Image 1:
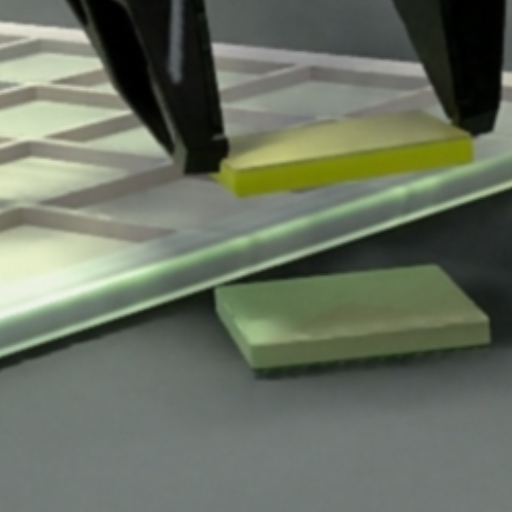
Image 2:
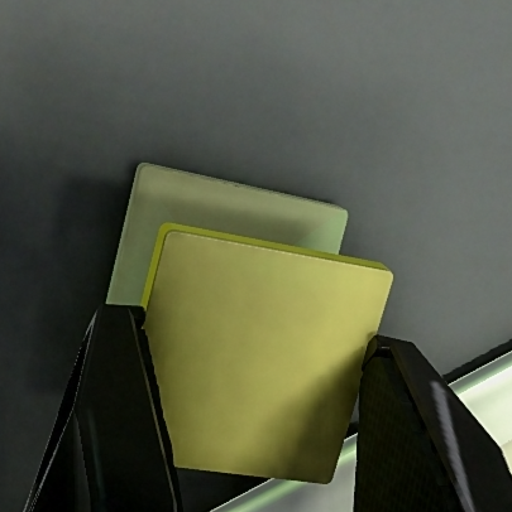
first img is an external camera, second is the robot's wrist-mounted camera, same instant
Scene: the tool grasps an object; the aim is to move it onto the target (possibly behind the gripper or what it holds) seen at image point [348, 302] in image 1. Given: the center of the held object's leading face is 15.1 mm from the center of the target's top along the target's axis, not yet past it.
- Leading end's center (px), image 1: (334, 165)
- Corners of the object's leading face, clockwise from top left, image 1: (200, 168), (423, 135), (476, 162), (237, 198)
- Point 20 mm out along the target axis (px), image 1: (338, 128)
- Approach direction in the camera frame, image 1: [0.06, 0.97, 0.24]
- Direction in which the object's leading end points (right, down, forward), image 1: [0.12, 0.98, 0.17]
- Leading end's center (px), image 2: (246, 354)
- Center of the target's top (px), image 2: (223, 293)
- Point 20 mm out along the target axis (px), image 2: (264, 336)
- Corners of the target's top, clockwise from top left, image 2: (141, 163), (351, 209), (298, 412), (91, 378)
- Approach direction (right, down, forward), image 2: [-0.28, -0.25, 0.93]
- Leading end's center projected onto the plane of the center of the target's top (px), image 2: (216, 320)
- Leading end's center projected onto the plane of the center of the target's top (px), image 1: (341, 295)
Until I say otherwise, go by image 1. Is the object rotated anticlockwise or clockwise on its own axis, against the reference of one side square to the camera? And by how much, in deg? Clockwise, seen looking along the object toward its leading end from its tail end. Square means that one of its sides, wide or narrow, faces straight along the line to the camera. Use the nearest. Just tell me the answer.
Anticlockwise, 10.0°
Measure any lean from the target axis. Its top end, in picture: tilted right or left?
left
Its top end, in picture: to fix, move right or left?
right
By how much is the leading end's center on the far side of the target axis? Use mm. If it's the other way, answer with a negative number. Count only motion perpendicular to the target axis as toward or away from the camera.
3
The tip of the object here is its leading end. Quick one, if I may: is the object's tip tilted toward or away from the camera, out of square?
Toward
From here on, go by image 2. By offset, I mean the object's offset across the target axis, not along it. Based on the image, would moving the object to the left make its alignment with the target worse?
Yes
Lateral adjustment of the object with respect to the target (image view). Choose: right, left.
Right
